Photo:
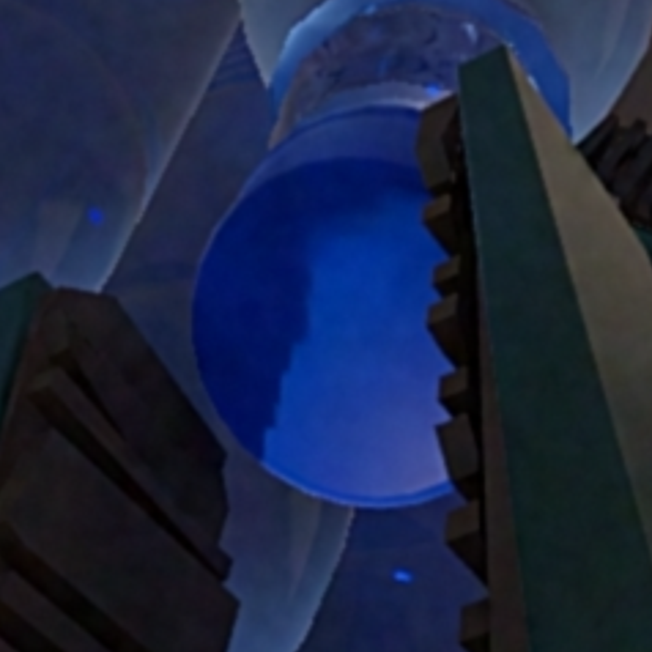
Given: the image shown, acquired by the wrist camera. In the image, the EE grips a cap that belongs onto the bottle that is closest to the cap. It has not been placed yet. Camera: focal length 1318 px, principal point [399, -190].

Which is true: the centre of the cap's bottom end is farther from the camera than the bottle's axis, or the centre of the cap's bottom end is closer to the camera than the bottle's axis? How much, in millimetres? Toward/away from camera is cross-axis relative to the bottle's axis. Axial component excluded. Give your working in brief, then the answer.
Leading end at [390, 266], bottle at [402, 201]
Gap along the axis ≈ 5.6 mm
Pushed straight on, it lands at [397, 229]
Its miss has a component of 28.2 px farther from the camera
Scale that way ≈ 9.53 px/mm
Offset = 28.2 / 9.53 = 3.0 mm
Final answer: 3.0 mm farther

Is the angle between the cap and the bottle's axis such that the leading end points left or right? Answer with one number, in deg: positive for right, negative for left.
6

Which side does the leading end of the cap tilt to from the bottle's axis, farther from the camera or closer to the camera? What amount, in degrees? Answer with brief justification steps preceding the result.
Leading end at [390, 266]
10 mm back along its center line: [367, 320]
If it were straight, that would be at [376, 342]
The difference has a component of 18.0 px closer to the camera
At about 10.51 px/mm, that's 18.0 / 10.51 = 1.7 mm
Its tail end leans asin(1.7 / 10) = 10° that way, so its leading end points farther from the camera
Final answer: 10° farther

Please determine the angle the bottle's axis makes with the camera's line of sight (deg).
33

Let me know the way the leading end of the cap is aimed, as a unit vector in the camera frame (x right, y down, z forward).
[0.18, -0.09, 0.98]

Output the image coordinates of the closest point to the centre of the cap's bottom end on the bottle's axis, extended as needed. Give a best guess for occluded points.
[395, 237]

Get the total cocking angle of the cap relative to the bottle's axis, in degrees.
12
